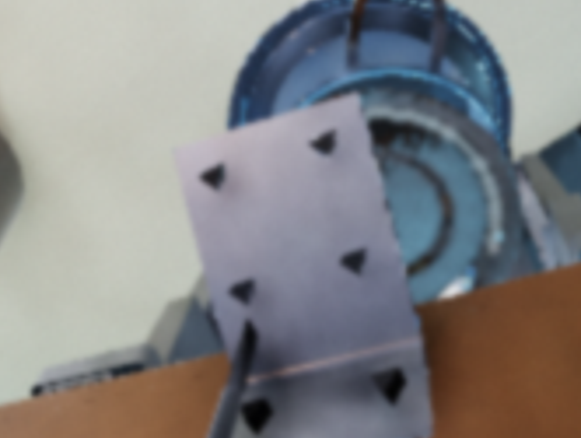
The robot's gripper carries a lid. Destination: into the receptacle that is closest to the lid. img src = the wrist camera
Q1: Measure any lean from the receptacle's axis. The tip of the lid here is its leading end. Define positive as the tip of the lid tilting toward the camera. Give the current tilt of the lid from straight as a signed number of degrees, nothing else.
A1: -4
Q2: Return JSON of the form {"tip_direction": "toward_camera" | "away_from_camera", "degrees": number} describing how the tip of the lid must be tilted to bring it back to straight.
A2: {"tip_direction": "toward_camera", "degrees": 4}
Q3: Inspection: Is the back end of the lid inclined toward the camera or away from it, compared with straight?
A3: The back end is inclined 4° toward the camera.
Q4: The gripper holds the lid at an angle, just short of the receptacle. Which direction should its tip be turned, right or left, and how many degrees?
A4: Left, 6 degrees
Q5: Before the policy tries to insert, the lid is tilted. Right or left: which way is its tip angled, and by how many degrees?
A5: Right, 6 degrees
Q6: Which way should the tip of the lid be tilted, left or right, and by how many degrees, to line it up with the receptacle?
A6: Left, 6 degrees
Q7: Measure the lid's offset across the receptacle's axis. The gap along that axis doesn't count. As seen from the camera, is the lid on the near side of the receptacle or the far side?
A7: far
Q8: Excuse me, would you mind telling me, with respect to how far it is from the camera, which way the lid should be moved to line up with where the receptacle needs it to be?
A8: Nearer the camera
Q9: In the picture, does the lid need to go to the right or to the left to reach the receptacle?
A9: It needs to go to the right.
